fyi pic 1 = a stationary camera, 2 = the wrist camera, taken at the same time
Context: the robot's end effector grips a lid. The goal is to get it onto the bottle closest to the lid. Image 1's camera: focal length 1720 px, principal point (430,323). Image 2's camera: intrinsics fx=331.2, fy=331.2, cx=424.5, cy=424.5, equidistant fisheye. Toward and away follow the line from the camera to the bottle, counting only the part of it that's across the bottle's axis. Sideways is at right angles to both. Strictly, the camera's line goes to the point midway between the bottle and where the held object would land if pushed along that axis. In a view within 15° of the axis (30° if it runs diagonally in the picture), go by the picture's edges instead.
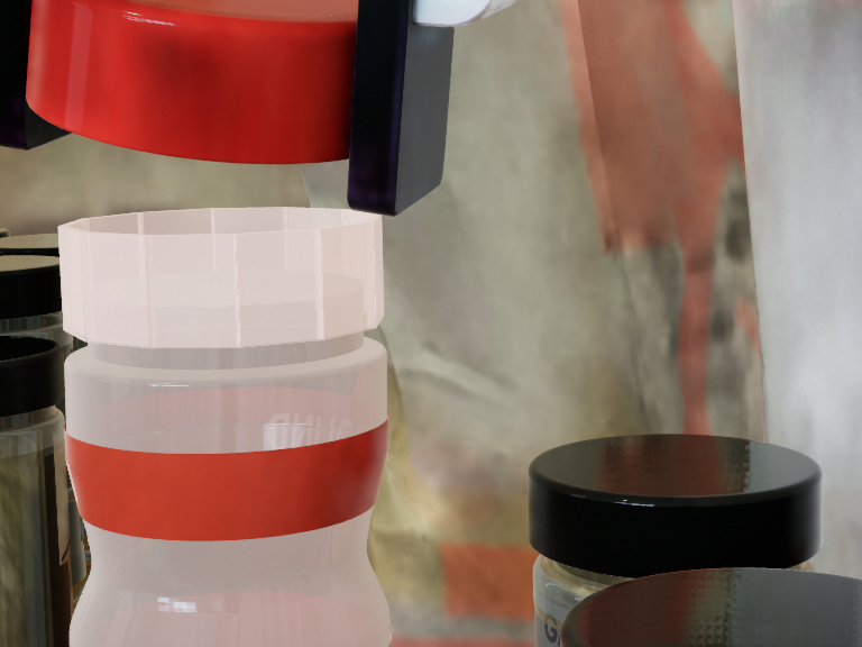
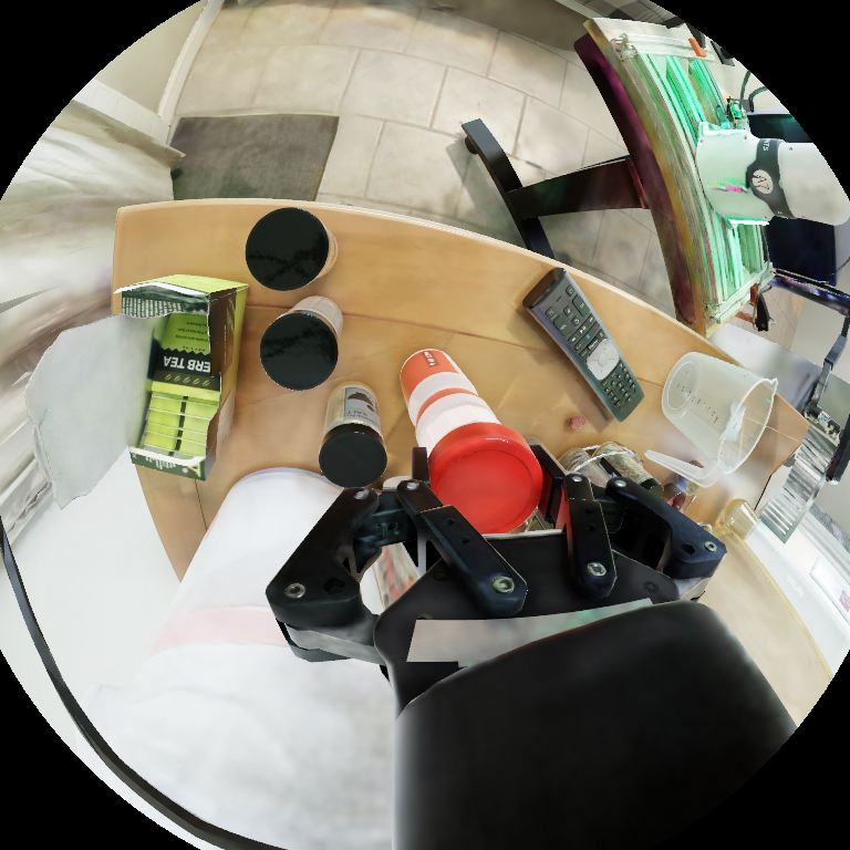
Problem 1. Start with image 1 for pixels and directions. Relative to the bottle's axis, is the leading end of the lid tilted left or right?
left
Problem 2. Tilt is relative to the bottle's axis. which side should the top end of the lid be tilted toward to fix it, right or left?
left
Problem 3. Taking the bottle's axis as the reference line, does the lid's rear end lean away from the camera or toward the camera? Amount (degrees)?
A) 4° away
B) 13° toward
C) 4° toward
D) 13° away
B
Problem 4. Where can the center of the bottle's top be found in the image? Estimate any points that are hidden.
(222,220)
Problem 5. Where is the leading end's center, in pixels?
(214,112)
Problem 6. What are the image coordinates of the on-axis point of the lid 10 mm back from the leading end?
(220,46)
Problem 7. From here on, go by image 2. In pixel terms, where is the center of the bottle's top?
(470,458)
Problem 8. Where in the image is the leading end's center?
(480,473)
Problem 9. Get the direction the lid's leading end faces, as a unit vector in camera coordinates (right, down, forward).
[0.02, -0.34, 0.94]
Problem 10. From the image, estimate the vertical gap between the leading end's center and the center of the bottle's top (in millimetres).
16.2 mm
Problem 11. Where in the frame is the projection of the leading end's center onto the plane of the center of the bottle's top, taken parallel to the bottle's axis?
(470,455)
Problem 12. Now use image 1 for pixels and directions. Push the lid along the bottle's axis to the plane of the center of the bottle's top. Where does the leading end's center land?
(219,221)
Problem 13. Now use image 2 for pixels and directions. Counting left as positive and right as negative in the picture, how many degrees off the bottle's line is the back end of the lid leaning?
6°
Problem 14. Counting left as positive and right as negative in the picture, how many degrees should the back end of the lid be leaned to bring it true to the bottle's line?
-6°
